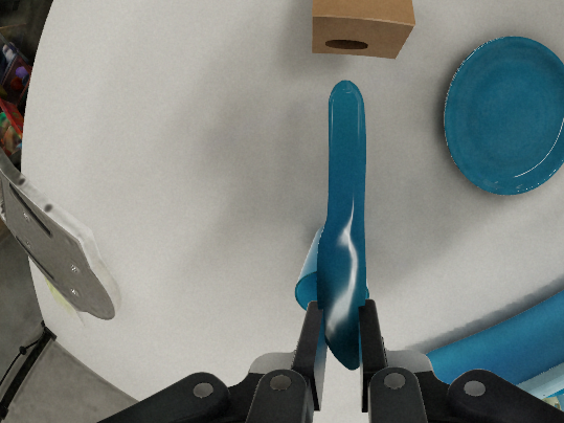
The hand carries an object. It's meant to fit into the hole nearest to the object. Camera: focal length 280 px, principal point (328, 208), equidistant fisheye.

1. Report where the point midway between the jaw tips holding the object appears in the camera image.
(343, 321)
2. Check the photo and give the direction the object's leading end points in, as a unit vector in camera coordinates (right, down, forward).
[0.00, -1.00, -0.10]
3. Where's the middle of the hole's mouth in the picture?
(346, 44)
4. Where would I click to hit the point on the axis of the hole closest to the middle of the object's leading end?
(347, 76)
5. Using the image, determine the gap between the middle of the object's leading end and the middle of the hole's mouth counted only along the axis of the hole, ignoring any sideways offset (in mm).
13 mm
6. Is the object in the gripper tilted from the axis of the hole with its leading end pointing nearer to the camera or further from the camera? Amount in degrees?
Nearer, 5°
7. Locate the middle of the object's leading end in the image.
(345, 81)
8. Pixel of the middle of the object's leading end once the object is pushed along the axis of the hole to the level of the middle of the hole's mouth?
(345, 49)
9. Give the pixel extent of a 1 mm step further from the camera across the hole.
1.6
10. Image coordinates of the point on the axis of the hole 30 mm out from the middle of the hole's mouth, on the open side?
(347, 127)
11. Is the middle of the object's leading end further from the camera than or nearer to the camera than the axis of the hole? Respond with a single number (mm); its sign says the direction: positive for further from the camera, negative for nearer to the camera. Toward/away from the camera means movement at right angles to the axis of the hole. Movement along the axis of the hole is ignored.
+3
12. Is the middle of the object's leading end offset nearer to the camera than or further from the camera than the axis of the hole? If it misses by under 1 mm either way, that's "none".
Further
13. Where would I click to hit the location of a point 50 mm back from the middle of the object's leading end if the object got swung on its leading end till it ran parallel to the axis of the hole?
(344, 235)
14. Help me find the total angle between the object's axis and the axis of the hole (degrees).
5°
